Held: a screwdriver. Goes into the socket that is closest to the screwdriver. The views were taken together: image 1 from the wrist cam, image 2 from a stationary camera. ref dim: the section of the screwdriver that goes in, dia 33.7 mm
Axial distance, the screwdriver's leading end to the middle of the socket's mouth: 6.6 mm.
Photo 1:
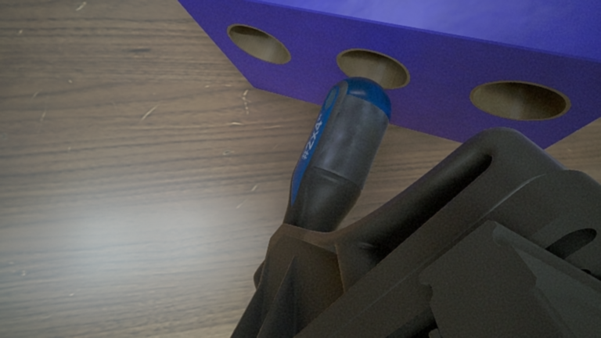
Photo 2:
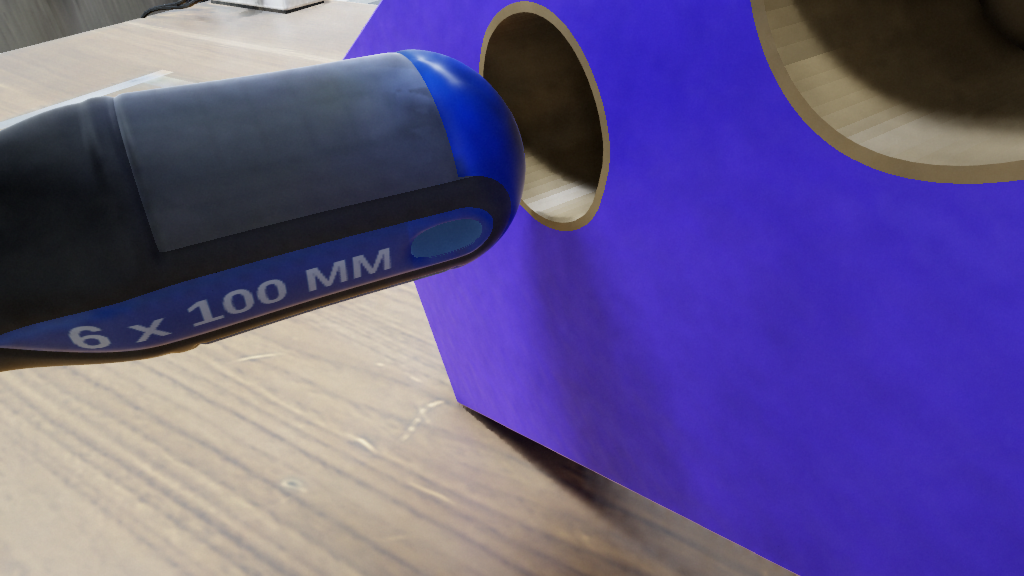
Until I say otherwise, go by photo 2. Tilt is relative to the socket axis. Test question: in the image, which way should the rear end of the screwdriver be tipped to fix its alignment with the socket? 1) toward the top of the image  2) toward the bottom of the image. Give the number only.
2
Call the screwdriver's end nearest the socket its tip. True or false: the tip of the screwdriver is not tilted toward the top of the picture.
True
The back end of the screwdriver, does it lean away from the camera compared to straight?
Yes
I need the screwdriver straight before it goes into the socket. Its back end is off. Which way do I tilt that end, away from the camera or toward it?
Toward the camera.
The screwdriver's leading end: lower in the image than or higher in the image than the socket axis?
Lower
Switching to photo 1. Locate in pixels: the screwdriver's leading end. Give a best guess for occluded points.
(367, 84)
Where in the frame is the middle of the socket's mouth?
(372, 70)
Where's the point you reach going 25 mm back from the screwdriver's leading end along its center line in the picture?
(349, 127)
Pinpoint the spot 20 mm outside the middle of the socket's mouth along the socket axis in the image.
(359, 106)
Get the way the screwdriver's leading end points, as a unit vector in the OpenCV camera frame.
[0.39, -0.91, 0.16]
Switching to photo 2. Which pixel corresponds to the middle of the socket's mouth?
(536, 124)
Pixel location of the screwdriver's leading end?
(506, 145)
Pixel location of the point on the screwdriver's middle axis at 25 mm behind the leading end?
(360, 179)
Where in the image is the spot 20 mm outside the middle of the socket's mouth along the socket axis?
(430, 156)
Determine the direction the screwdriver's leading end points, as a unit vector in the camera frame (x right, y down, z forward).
[0.87, -0.30, 0.39]
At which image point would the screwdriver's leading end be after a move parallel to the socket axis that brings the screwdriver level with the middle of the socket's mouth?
(539, 135)
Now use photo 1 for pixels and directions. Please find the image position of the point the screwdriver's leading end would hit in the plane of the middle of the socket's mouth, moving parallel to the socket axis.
(372, 72)
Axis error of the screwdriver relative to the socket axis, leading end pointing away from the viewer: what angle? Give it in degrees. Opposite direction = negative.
3
